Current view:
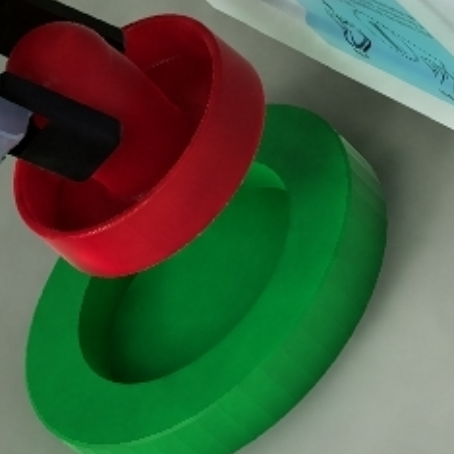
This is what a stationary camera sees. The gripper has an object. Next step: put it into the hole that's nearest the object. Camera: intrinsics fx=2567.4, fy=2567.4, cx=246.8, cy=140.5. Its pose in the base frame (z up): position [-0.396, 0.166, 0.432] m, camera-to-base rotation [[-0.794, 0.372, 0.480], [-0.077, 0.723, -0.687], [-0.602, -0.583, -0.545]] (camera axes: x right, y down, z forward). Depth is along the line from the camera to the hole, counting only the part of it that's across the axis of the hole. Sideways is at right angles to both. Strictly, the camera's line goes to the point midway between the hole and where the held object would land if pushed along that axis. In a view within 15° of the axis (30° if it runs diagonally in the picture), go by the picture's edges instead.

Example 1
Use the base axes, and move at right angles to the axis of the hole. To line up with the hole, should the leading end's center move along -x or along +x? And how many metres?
+x, 0.0199 m

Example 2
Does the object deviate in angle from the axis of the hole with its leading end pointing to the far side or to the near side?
far side

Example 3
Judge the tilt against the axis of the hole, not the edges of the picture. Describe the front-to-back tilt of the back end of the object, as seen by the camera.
Leaning toward the camera

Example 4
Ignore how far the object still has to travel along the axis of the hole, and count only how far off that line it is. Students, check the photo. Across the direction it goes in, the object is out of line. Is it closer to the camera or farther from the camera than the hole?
Closer

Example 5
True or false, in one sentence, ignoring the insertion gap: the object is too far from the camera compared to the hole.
False, it is not too far from the camera.

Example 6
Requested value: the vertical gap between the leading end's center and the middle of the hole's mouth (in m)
0.0355 m

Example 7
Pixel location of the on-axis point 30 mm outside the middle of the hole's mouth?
[116, 210]

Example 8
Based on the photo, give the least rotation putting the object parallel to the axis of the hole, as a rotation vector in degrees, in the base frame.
[4, 0, 0]

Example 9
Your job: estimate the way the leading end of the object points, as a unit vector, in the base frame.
[0.01, -0.07, -1.00]

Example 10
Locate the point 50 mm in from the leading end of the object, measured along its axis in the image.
[43, 64]

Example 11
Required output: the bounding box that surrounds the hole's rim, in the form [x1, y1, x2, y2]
[78, 160, 289, 383]

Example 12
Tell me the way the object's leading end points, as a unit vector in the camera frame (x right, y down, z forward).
[0.60, 0.53, 0.60]

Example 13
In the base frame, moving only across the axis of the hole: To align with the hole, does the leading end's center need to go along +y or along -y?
+y

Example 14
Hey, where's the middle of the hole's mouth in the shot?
[181, 269]

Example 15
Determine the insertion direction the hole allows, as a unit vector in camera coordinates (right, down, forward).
[0.60, 0.58, 0.55]

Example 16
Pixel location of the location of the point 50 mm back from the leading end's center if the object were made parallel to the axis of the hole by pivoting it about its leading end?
[44, 55]

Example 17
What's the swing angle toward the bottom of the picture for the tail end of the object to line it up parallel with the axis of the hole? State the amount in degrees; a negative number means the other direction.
-2

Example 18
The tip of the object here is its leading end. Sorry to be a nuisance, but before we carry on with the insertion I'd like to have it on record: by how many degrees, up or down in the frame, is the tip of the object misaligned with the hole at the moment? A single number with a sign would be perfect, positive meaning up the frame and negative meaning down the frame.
+2°

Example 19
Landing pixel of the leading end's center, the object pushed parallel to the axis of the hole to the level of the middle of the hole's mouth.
[237, 235]
